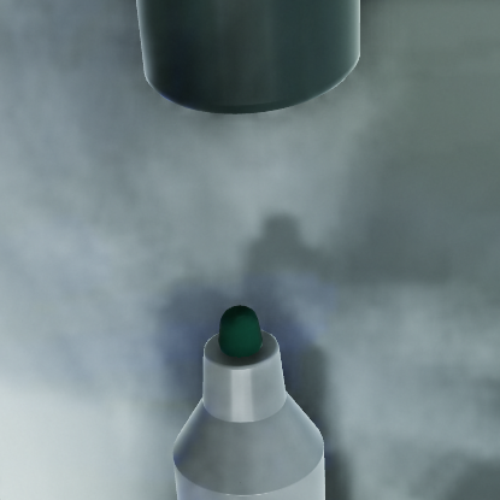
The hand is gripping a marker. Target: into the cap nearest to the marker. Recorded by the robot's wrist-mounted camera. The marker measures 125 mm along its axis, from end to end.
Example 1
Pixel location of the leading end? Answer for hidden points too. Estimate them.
(238, 309)
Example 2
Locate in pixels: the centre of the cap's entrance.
(251, 63)
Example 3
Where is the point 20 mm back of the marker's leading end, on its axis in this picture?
(249, 478)
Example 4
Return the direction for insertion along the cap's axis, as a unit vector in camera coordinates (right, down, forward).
[-0.14, -0.73, -0.67]
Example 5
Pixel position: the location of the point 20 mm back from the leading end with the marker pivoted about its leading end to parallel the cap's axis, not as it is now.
(249, 468)
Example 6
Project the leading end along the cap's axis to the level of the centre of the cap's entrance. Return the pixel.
(221, 66)
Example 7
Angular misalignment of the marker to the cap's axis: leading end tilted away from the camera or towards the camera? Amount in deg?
away, 4.6°
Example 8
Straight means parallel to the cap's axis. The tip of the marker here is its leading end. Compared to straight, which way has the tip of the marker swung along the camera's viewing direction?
Away from the camera
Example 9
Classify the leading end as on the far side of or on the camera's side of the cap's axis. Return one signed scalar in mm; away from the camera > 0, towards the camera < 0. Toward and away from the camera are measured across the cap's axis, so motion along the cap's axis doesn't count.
0.1
